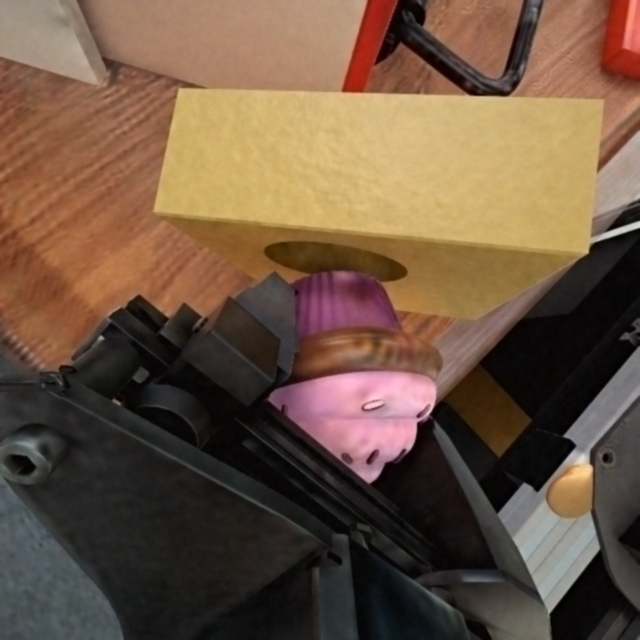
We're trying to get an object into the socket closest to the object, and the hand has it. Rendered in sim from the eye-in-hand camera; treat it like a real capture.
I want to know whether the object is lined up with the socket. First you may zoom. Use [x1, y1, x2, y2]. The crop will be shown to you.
[120, 200, 480, 560]
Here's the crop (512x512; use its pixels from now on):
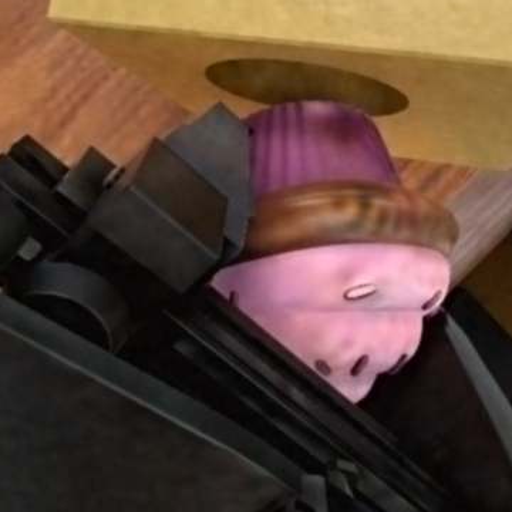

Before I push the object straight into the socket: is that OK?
Not yet. Swing the object's tail end 13° to the left and 17° away from the viewer, pivoting on its leading end. Move the object 7 mm toward the viewer. Then push it straight in.
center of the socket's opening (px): [305, 92]
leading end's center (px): [300, 133]
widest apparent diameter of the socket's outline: 207 px
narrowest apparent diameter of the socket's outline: 49 px
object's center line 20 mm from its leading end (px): [309, 227]
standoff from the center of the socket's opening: 7 mm
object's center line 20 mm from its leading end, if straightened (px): [284, 230]
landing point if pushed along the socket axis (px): [305, 99]
